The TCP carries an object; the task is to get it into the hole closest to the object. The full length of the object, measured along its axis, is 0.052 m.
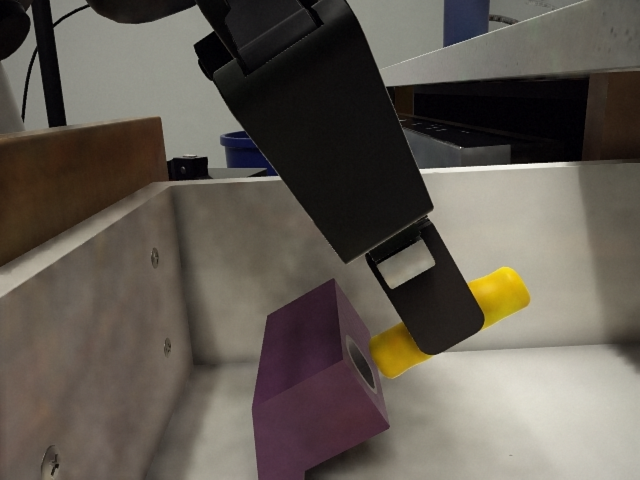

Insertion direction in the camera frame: [-0.85, 0.50, 0.16]

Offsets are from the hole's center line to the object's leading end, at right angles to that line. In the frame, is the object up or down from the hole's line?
It's down from the line in the frame.
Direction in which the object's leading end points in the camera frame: [-0.85, 0.50, 0.14]
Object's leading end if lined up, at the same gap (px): (377, 355)
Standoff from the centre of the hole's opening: 0.61 cm

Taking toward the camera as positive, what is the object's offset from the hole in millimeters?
7.7 mm
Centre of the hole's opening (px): (361, 363)
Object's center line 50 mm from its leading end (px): (515, 286)
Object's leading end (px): (375, 361)
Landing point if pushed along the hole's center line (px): (359, 370)
